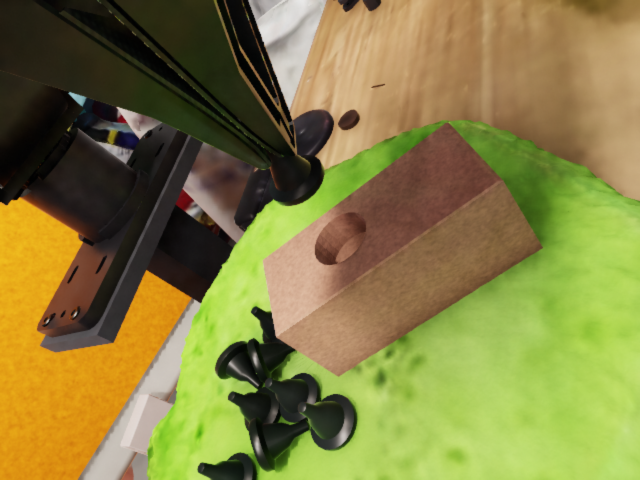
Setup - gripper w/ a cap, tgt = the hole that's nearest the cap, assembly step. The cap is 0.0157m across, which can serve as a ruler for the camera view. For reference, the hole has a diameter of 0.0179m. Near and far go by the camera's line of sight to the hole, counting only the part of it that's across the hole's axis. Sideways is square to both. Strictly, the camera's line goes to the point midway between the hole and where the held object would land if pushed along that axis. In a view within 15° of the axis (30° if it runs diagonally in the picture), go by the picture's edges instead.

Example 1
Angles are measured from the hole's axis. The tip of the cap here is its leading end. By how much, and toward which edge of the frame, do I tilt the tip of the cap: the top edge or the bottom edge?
6° toward the top edge

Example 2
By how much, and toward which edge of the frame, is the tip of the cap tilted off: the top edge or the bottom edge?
6° toward the bottom edge

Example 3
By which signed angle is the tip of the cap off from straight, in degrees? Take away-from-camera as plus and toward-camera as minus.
+7°

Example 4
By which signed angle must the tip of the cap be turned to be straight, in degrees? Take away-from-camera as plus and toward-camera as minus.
-7°

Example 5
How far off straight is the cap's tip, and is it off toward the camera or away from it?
7°, away from the camera

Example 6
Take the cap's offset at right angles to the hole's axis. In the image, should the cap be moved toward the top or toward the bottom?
Bottom

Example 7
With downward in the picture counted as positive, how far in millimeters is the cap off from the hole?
-3 mm

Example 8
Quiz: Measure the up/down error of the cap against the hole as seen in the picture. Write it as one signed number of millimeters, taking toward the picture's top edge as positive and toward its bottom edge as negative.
+3 mm

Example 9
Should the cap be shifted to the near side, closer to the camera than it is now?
Yes

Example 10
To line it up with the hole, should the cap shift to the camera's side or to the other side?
the camera's side
